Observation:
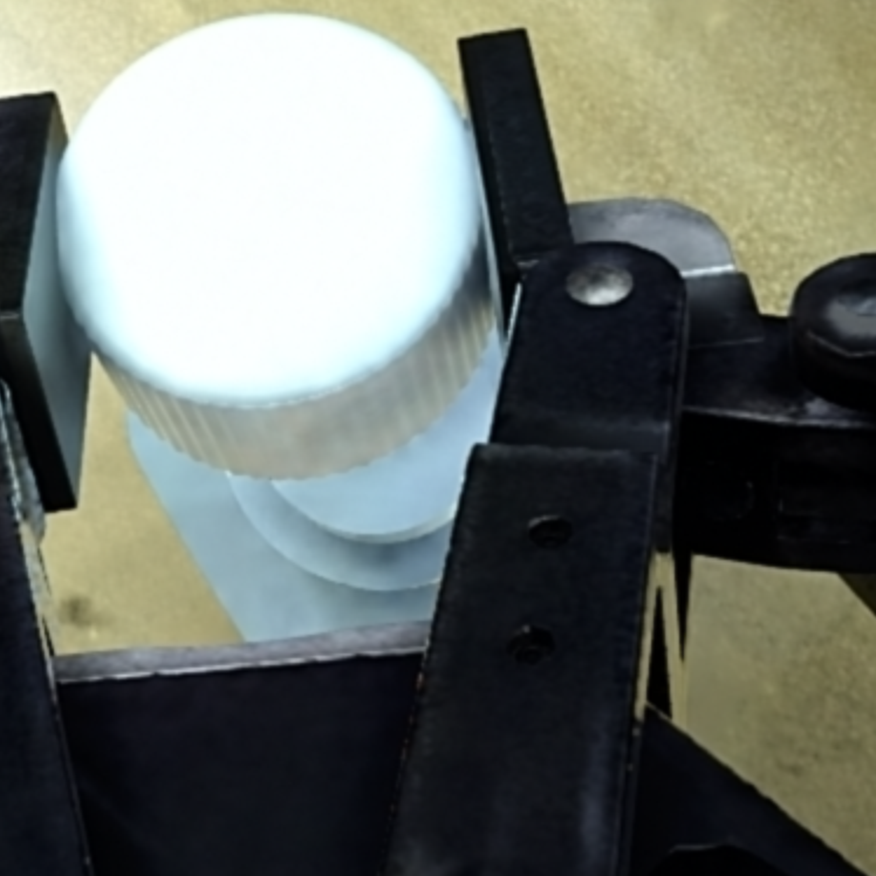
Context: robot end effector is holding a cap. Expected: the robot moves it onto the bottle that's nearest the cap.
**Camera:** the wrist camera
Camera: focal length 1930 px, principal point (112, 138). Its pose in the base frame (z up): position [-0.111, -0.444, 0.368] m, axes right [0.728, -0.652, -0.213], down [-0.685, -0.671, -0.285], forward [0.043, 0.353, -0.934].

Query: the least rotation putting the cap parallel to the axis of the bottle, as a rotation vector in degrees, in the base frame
[9, -7, 0]

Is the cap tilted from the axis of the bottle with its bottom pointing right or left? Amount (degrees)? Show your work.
Bottom at (292, 285)
20 mm back along its center line: (259, 197)
If it were straight, that would be at (264, 237)
The difference has a component of 4.7 px left
At about 11.02 px/mm, that's 4.7 / 11.02 = 0.4 mm
Its top leans asin(0.4 / 20) = 1° that way, so its bottom points right
=> 1 degree right

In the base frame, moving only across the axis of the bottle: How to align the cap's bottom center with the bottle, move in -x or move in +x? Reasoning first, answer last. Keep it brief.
Move right ≈ 4.5 mm, along [0.74, -0.67, 0.00]
Move down in the image ≈ 7.4 mm, along [-0.67, -0.74, 0.00]
x: 4.5 × 0.74 + 7.4 × -0.67 = -1.6 mm
=> -x

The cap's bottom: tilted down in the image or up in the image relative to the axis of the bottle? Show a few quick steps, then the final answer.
Bottom at (292, 285)
20 mm back along its center line: (259, 197)
If it were straight, that would be at (264, 237)
The difference has a component of 41.8 px up in the image
At about 10.74 px/mm, that's 41.8 / 10.74 = 3.9 mm
Its top leans asin(3.9 / 20) = 11° that way, so its bottom points down in the image
=> down

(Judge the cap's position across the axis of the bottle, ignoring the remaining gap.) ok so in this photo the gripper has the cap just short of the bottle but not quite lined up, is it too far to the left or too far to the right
too far to the left

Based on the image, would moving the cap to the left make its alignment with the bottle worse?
Yes

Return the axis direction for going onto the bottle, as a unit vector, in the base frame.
[0.00, 0.00, -1.00]

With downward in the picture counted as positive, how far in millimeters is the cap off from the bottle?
-7.4 mm

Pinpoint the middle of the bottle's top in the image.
(369, 409)

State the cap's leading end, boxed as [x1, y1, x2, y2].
[94, 106, 500, 482]

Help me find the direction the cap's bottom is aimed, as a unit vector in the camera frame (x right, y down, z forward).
[0.23, 0.46, 0.86]

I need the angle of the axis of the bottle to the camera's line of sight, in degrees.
10

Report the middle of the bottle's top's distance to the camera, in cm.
22.4 cm

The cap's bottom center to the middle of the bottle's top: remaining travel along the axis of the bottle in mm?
Hard to tell when looking along the axis: about 21 to 44 mm. A side view would help.

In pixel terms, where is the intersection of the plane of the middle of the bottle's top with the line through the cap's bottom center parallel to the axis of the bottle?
(328, 346)
